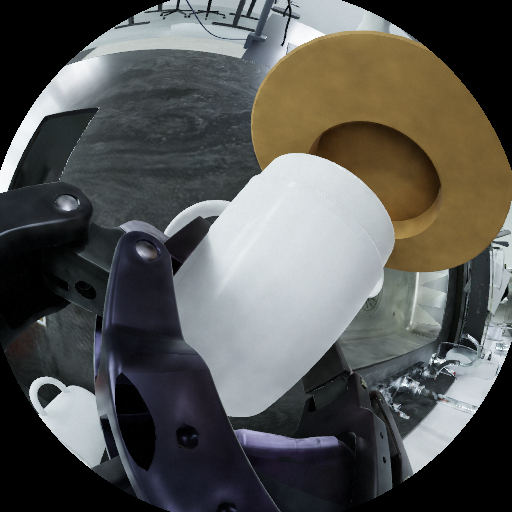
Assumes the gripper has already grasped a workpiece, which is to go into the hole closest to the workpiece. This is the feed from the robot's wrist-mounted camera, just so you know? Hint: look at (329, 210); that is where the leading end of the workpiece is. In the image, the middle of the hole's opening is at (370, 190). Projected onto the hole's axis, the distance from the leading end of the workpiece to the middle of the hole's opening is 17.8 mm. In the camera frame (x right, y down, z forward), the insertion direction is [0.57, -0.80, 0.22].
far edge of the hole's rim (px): (350, 226)
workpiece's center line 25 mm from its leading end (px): (298, 251)
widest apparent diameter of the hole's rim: 144 px
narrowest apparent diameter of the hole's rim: 107 px
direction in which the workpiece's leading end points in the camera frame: [0.63, -0.78, 0.03]
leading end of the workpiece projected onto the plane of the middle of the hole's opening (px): (342, 186)
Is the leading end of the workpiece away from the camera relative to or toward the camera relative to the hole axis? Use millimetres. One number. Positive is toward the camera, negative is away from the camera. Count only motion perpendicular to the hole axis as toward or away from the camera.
-6.9
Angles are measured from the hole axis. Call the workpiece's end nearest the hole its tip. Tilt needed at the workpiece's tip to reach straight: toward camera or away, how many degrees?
Away, 9°
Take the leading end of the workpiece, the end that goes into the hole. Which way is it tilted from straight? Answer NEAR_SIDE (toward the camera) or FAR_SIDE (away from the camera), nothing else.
NEAR_SIDE
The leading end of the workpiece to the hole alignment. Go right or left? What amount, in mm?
right, 13.9 mm
